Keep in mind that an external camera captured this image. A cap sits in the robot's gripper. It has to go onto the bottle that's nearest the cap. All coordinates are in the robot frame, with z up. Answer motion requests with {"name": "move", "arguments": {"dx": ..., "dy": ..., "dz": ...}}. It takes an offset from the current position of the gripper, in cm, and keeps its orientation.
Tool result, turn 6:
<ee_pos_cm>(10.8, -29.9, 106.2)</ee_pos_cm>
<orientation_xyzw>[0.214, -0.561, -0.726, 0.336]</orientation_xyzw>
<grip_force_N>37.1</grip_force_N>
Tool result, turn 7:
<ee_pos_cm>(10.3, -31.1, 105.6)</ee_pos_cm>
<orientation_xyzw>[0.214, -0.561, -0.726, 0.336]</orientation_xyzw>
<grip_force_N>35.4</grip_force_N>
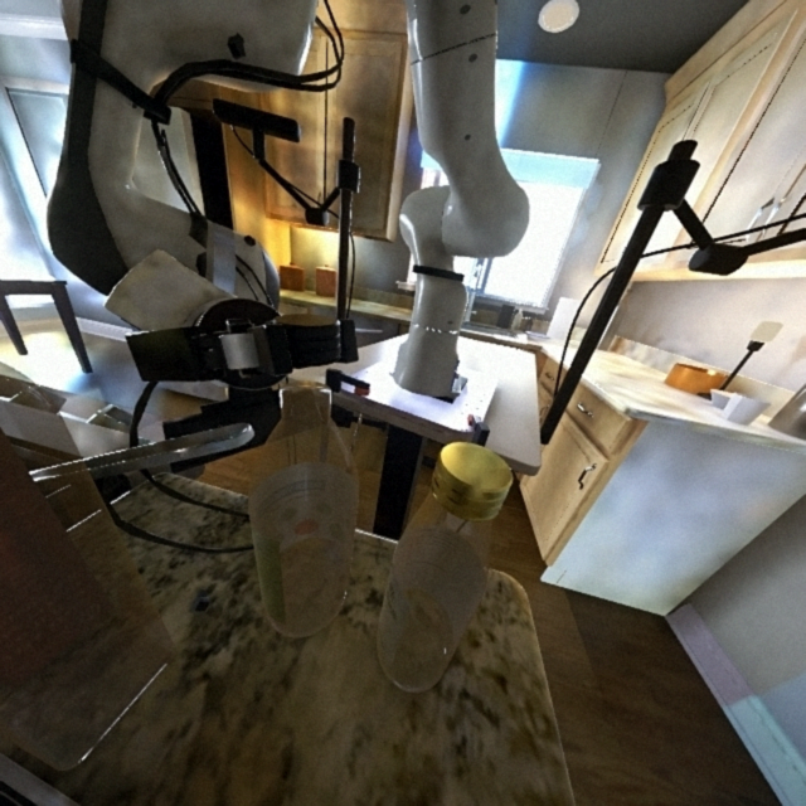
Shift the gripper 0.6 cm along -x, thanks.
{"name": "move", "arguments": {"dx": -0.6, "dy": 0.0, "dz": 0.0}}

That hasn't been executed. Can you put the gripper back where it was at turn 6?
{"name": "move", "arguments": {"dx": 0.5, "dy": 1.2, "dz": 0.6}}
